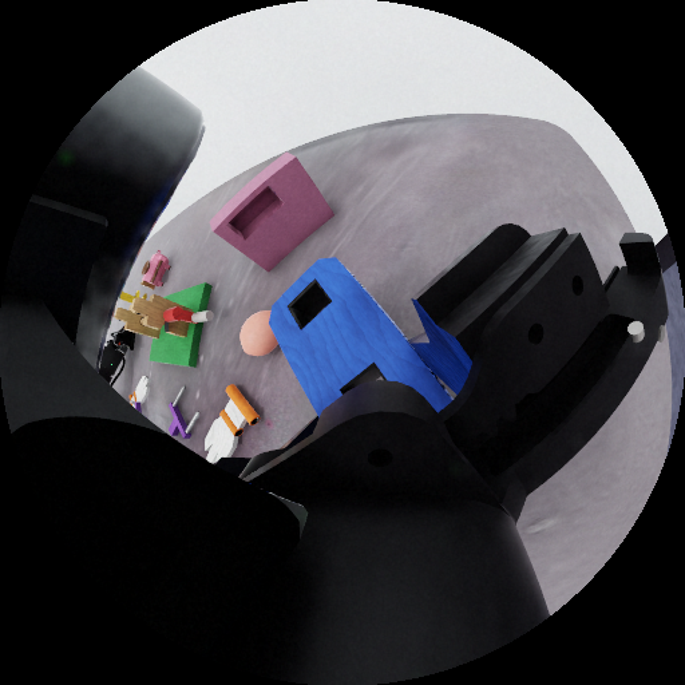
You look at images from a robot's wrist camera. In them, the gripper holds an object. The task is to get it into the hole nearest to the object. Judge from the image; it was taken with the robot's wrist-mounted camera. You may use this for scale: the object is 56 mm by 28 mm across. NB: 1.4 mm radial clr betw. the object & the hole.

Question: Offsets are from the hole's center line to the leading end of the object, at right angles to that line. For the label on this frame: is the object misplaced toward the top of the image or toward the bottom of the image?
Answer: Top

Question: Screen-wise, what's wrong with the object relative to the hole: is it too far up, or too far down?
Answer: It's too far up on the screen.

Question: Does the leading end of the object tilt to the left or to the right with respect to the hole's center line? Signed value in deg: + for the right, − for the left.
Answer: 1

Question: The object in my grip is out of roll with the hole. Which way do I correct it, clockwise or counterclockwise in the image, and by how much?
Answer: Clockwise, by 5°.

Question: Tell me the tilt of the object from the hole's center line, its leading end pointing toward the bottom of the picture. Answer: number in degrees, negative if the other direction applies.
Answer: 0

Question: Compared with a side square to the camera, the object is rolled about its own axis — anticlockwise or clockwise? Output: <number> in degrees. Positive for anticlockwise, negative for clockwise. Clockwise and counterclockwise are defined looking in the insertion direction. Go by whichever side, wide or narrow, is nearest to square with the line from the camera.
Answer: 15

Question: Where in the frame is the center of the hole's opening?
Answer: [255, 213]

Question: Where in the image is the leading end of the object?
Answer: [307, 290]

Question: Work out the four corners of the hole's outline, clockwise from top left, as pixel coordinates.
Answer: [226, 225], [268, 185], [284, 203], [245, 240]

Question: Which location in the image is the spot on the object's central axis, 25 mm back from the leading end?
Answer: [326, 318]

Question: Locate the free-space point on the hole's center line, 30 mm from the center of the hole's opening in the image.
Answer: [264, 225]

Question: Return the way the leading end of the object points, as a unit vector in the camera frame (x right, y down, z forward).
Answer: [-0.52, -0.75, 0.40]

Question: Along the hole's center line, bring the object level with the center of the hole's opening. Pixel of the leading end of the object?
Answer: [249, 209]
